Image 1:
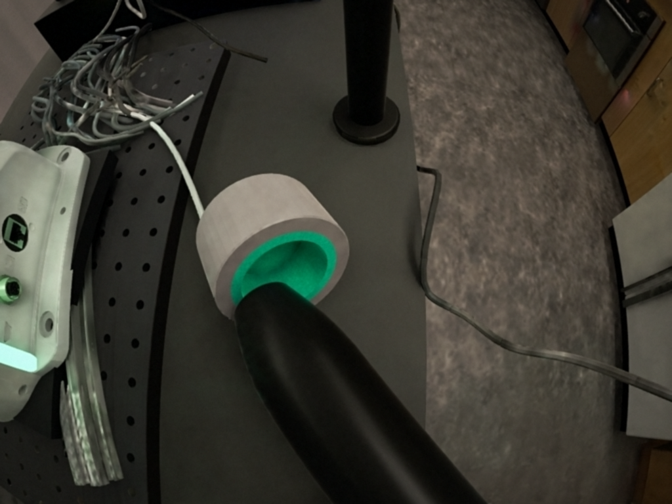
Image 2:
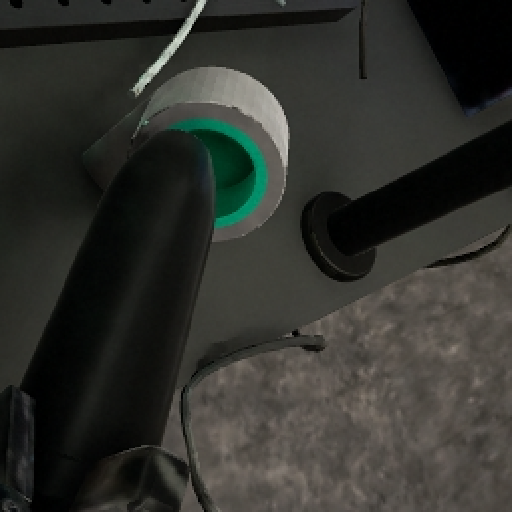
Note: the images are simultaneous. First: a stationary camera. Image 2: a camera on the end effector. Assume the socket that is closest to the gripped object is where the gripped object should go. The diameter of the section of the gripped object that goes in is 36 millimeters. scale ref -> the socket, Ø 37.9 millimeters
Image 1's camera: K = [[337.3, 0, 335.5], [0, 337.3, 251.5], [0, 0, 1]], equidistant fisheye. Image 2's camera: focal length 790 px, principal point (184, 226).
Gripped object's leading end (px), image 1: (260, 301)
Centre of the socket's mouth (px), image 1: (286, 278)
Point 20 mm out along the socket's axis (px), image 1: (307, 314)
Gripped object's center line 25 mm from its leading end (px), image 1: (293, 352)
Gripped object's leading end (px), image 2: (178, 155)
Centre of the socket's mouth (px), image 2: (204, 175)
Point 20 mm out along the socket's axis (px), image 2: (197, 203)
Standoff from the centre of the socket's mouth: 4.0 mm
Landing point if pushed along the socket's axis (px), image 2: (179, 150)
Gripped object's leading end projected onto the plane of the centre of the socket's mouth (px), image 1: (257, 294)
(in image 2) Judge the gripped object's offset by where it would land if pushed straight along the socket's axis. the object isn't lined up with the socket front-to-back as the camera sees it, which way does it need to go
back, away from the camera
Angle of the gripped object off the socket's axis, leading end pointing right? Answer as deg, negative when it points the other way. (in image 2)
1
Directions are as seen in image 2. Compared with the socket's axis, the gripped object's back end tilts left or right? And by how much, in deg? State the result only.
1 degree left
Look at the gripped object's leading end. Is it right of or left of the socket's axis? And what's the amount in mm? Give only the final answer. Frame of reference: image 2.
11.3 mm left
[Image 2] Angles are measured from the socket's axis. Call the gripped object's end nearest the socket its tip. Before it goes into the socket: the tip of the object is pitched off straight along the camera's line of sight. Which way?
Toward the lens
